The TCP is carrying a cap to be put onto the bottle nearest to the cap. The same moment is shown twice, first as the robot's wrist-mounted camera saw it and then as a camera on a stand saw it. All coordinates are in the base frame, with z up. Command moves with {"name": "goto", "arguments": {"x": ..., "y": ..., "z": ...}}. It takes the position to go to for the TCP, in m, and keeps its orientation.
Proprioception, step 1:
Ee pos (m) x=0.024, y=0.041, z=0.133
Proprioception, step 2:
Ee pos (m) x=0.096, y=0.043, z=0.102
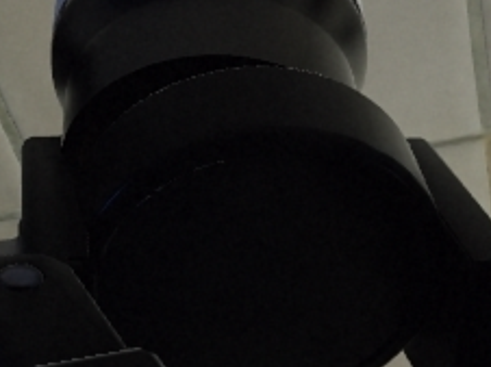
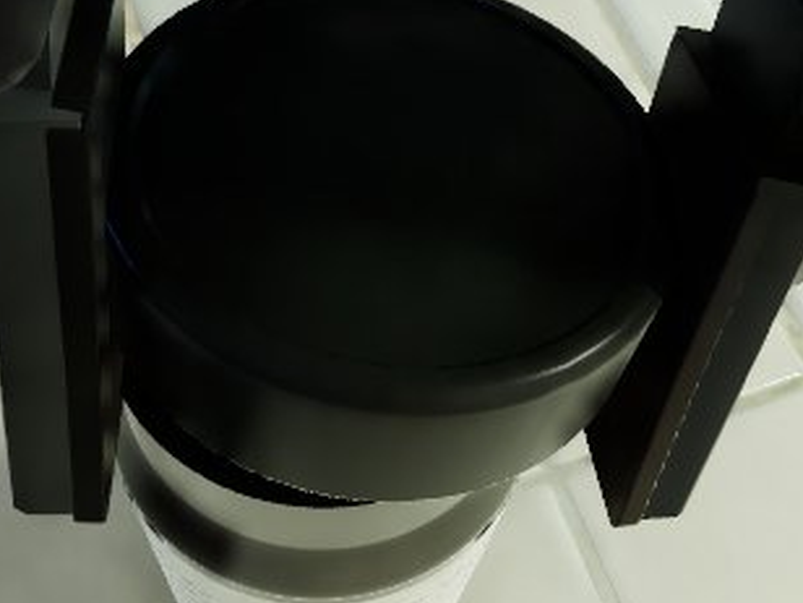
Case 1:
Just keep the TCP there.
{"name": "goto", "arguments": {"x": 0.096, "y": 0.043, "z": 0.102}}
